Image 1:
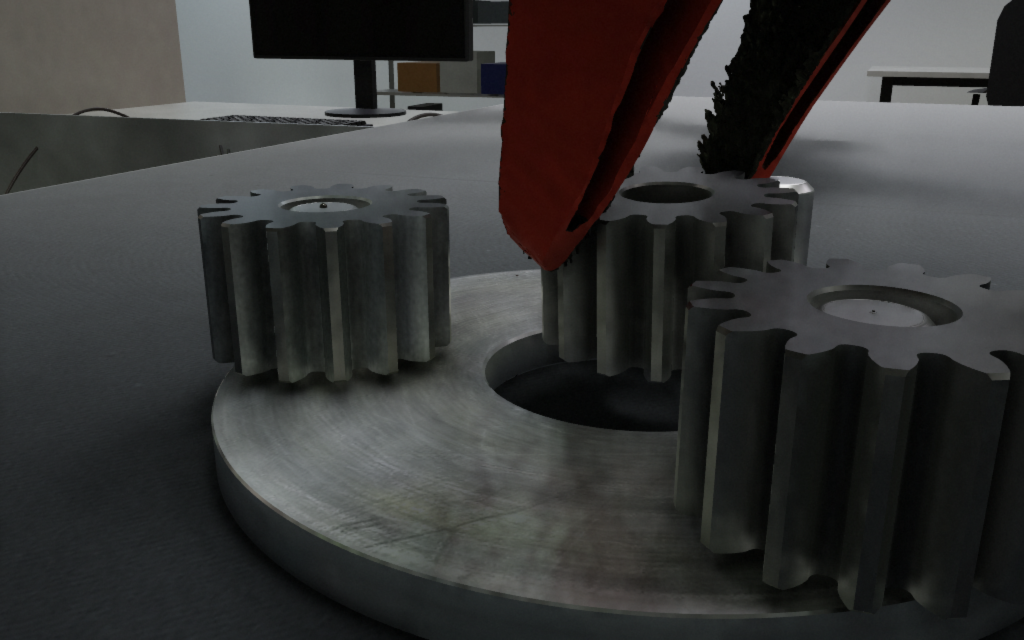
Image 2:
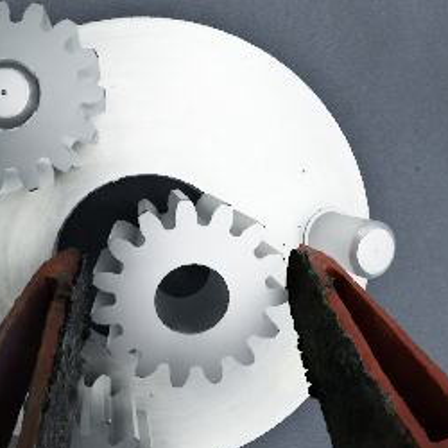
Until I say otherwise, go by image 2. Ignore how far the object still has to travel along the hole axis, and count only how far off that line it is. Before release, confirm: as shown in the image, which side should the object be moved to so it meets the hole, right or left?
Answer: Left
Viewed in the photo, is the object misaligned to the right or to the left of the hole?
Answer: Right
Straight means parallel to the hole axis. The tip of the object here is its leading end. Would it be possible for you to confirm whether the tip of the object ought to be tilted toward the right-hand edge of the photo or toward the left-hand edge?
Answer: It ought to be tilted toward the left-hand edge.
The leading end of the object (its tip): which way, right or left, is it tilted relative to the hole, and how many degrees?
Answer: Right, 4°
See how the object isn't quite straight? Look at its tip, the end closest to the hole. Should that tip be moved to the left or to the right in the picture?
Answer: Left
